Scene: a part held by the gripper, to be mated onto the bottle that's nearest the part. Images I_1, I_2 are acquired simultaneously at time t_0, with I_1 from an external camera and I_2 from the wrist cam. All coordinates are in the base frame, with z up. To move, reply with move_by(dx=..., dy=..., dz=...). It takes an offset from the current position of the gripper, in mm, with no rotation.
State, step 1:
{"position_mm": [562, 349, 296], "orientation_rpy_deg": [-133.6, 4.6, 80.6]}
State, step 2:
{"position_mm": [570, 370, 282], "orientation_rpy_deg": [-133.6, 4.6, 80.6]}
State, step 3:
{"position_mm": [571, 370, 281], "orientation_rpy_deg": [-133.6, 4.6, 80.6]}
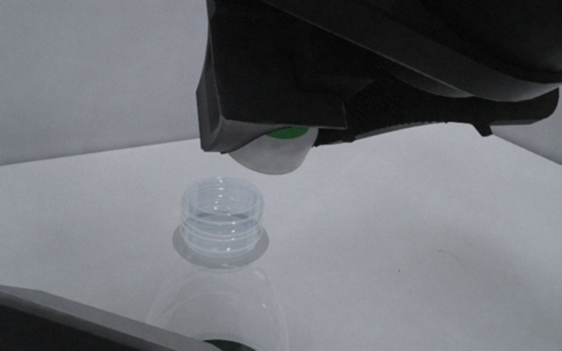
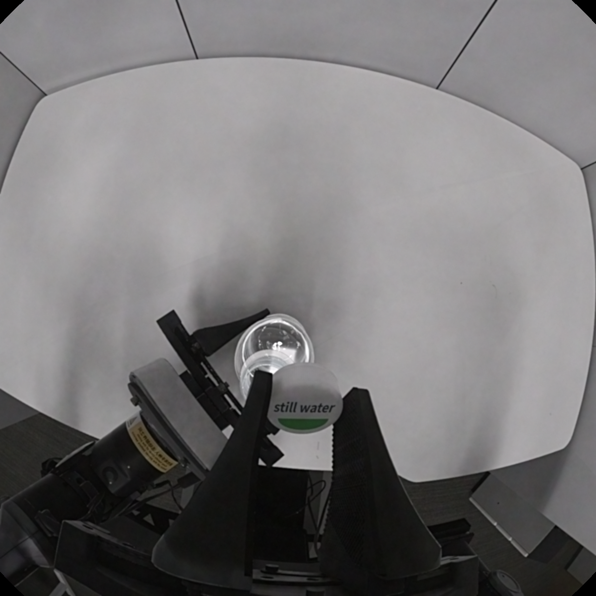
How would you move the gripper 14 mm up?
move_by(dx=0, dy=0, dz=14)
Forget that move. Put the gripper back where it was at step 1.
move_by(dx=-9, dy=-21, dz=15)
